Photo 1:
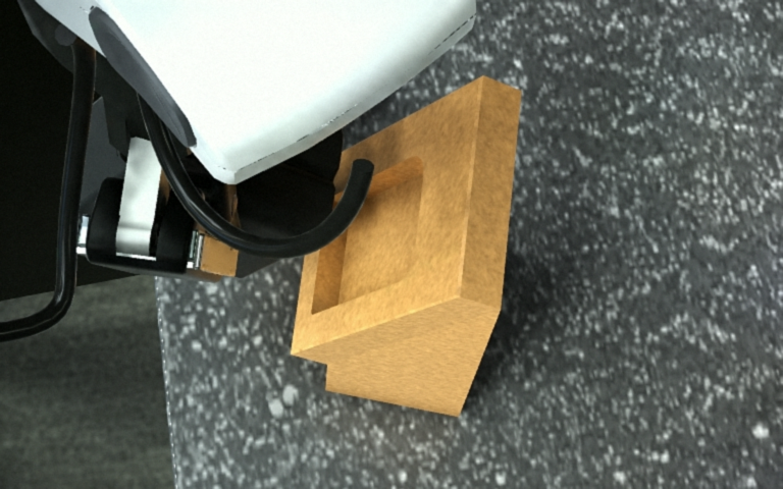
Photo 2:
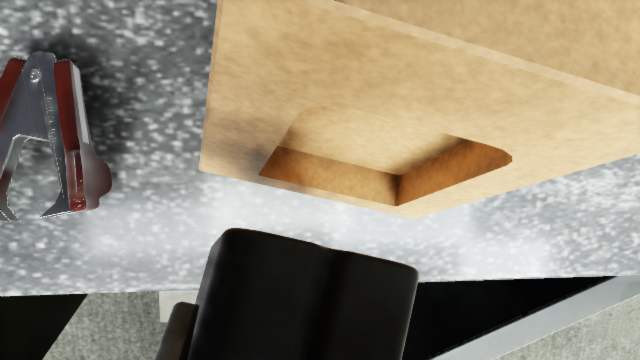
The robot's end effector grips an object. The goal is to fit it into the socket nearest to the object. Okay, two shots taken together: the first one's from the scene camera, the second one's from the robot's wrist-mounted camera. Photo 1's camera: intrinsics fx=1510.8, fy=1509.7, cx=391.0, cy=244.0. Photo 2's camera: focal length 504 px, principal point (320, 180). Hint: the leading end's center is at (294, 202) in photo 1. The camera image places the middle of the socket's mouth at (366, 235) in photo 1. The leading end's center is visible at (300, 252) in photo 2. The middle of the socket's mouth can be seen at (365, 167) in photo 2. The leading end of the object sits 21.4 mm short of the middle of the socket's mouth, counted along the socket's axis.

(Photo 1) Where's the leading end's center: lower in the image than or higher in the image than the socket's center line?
higher
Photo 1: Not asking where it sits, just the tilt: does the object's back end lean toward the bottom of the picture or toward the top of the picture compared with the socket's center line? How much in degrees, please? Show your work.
Leading end at (294, 202)
50 mm back along its center line: (158, 156)
If it were straight, that would be at (159, 158)
The difference has a component of 2.0 px toward the top of the picture
At about 3.1 px/mm, that's 2.0 / 3.1 = 0.6 mm
Its back end leans asin(0.6 / 50) = 1° that way, so its leading end points toward the bottom of the picture
Final answer: 1 degree up
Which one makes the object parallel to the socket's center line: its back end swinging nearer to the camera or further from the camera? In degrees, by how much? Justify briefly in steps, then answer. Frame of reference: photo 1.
Leading end at (294, 202)
50 mm back along its center line: (158, 156)
If it were straight, that would be at (159, 158)
The difference has a component of 1.3 px further from the camera
At about 1.02 px/mm, that's 1.3 / 1.02 = 1.3 mm
Its back end leans asin(1.3 / 50) = 1° that way, so its leading end points nearer to the camera
Final answer: 1 degree nearer
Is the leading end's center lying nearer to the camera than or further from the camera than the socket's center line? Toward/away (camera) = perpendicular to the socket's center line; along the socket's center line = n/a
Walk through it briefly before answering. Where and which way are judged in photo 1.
Photo 1: leading end at (294, 202), socket at (366, 235)
Photo 2: leading end at (300, 252), socket at (365, 167)
Let g be the gap along the axis, d the offset away from photo 1's camera, and s the offset downward in photo 1
s ≈ -2.9 mm
In photo 1 it looks 26.6 mm out along the axis: 0.89 g + 0.46 d = 26.6
In photo 2 it looks -12.7 mm across the axis (right is positive): -0.64 d + 0.77 s = -12.7
Solving: g = 21.4 mm, d = 16.4 mm
Final answer: further
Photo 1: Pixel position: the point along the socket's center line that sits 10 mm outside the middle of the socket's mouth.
(340, 227)
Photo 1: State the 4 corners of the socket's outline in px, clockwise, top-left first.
(326, 199), (426, 149), (411, 277), (310, 315)
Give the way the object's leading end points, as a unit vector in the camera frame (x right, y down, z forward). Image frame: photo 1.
[0.84, 0.29, 0.45]
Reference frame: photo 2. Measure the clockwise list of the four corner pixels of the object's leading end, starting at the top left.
(228, 221), (433, 268), (342, 270), (212, 242)
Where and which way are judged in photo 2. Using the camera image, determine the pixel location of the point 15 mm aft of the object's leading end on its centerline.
(288, 313)
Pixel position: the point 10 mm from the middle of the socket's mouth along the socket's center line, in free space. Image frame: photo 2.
(358, 208)
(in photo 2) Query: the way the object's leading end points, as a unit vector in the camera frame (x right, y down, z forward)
[0.19, -0.95, 0.23]
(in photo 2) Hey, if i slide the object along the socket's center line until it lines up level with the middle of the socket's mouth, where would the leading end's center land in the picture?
(315, 171)
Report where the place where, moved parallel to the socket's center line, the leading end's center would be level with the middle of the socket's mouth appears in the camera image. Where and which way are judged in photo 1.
(348, 220)
